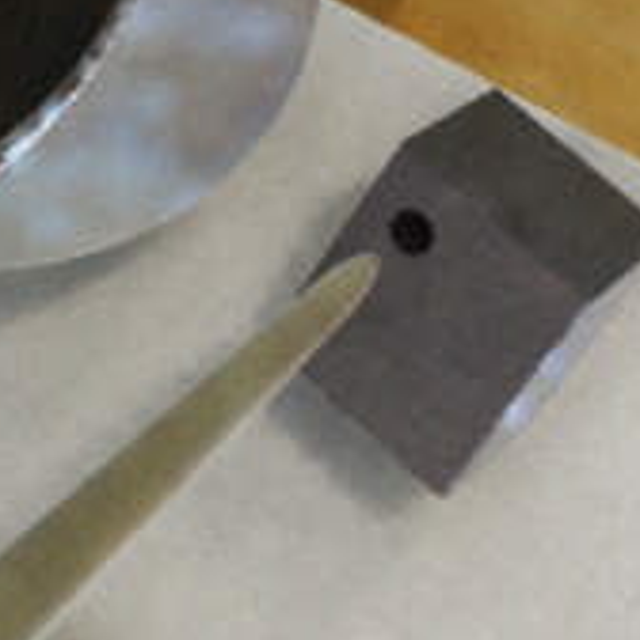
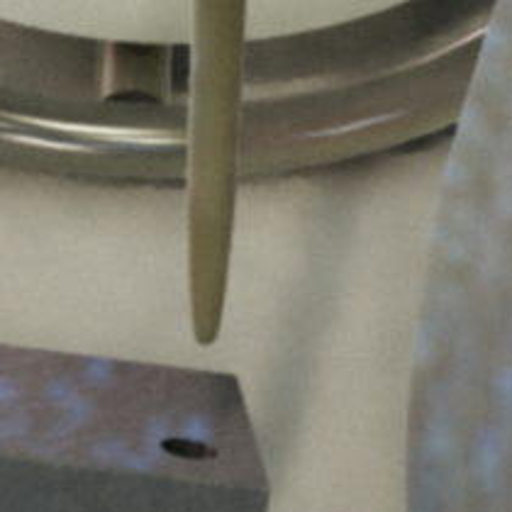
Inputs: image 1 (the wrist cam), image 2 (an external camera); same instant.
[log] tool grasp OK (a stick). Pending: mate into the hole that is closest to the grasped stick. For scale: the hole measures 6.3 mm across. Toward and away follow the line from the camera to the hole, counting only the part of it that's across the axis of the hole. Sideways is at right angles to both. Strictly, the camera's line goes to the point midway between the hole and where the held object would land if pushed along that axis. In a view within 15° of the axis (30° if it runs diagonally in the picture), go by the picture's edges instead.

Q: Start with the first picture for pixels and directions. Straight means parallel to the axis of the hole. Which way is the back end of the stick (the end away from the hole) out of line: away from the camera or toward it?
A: Toward it
